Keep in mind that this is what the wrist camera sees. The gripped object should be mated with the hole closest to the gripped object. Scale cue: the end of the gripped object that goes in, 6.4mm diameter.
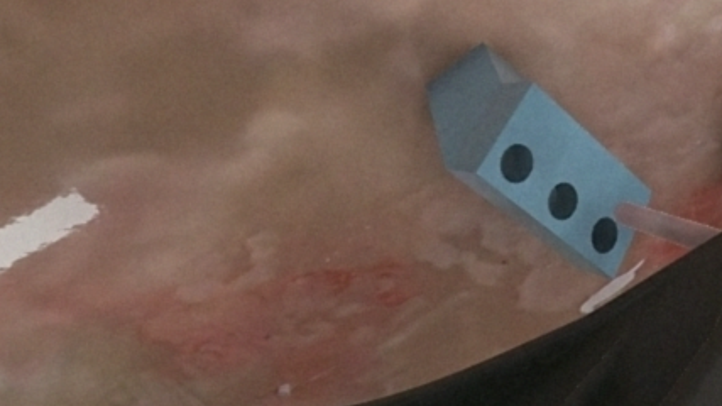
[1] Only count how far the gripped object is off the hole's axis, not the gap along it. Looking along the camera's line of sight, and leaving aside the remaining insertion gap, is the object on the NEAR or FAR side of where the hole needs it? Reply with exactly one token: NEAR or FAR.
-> FAR

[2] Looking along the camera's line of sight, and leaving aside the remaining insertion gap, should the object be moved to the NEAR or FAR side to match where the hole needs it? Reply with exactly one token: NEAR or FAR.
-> NEAR

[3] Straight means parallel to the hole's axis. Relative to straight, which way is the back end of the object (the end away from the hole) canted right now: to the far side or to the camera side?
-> Camera side

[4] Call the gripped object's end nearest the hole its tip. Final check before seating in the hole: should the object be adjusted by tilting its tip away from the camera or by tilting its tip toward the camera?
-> It should be adjusted by tilting its tip 4° toward the camera.

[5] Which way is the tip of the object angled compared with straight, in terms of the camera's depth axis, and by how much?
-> Away from the camera, 4°

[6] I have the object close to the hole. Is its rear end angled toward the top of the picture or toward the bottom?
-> Bottom
